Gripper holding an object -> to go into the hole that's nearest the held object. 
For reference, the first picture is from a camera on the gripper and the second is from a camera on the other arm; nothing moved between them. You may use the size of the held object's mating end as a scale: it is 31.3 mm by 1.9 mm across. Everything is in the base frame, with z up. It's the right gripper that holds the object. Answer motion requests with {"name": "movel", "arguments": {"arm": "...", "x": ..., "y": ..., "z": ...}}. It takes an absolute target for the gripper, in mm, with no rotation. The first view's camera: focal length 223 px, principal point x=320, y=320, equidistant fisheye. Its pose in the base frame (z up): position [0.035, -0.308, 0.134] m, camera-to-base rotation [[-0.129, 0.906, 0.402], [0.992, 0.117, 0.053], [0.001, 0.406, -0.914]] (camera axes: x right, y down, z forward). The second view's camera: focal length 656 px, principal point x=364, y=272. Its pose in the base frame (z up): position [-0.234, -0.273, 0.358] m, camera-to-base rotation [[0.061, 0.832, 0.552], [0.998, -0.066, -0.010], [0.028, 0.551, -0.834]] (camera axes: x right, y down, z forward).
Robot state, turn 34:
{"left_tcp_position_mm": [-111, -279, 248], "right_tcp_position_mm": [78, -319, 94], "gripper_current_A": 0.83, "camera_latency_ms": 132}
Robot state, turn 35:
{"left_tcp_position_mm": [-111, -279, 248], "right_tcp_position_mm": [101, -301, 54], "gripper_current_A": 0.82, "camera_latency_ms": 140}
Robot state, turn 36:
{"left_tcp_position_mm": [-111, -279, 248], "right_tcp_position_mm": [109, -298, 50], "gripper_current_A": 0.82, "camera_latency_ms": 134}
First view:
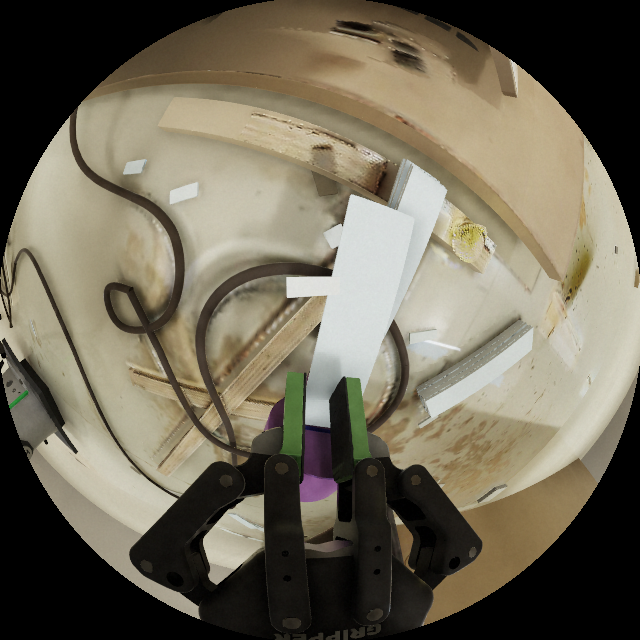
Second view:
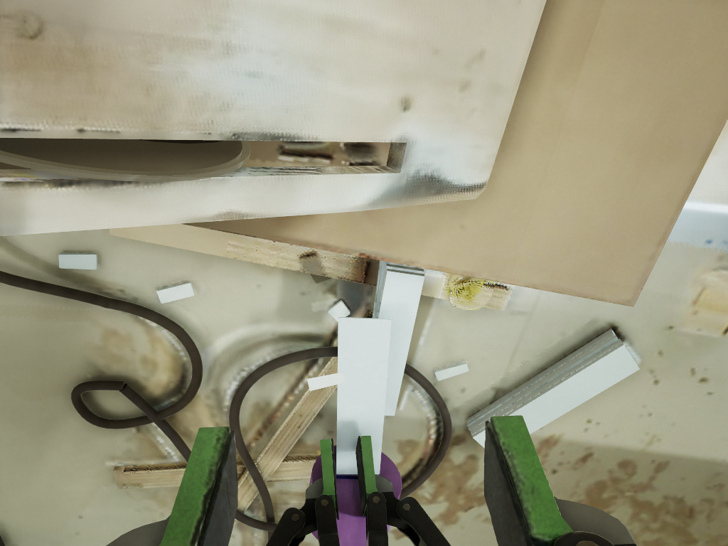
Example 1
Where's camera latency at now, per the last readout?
134 ms
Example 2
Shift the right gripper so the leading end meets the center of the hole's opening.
{"name": "movel", "arguments": {"arm": "right", "x": 111, "y": -299, "z": 52}}
